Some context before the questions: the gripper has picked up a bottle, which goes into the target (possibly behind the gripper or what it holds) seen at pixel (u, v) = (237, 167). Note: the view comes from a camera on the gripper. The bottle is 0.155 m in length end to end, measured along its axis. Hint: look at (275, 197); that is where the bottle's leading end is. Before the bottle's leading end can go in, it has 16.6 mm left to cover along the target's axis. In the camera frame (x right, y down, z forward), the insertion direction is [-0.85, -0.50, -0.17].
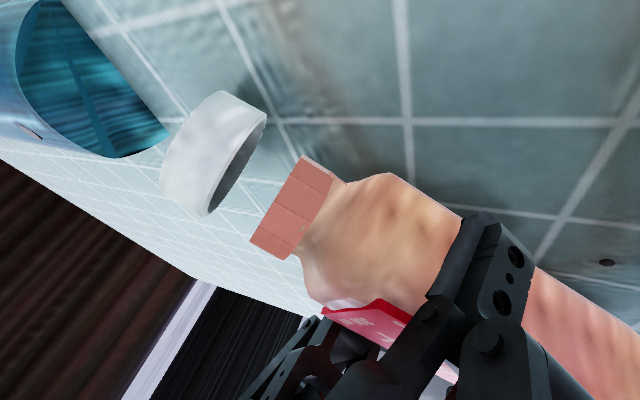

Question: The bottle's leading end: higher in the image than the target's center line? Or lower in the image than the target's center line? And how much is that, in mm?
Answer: 2.6 mm lower

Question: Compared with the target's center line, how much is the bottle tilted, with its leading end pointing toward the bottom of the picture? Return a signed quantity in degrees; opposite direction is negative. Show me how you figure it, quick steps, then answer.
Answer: Leading end at (275, 197)
50 mm back along its center line: (389, 265)
If it were straight, that would be at (388, 263)
The difference has a component of 1.2 px toward the bottom of the picture
At about 2.62 px/mm, that's 1.2 / 2.62 = 0.5 mm
Its rear end leans asin(0.5 / 50) = 1° that way, so its leading end points toward the top of the picture
Answer: -1

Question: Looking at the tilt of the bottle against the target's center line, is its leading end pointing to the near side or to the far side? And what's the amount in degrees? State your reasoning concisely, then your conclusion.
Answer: Leading end at (275, 197)
50 mm back along its center line: (389, 265)
If it were straight, that would be at (388, 263)
The difference has a component of 1.4 px to the near side
At about 1.31 px/mm, that's 1.4 / 1.31 = 1.1 mm
Its rear end leans asin(1.1 / 50) = 1° that way, so its leading end points to the far side
Answer: 1° to the far side
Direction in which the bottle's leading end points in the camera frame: [-0.84, -0.51, -0.15]
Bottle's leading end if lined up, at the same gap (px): (278, 191)
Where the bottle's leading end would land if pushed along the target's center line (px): (232, 172)
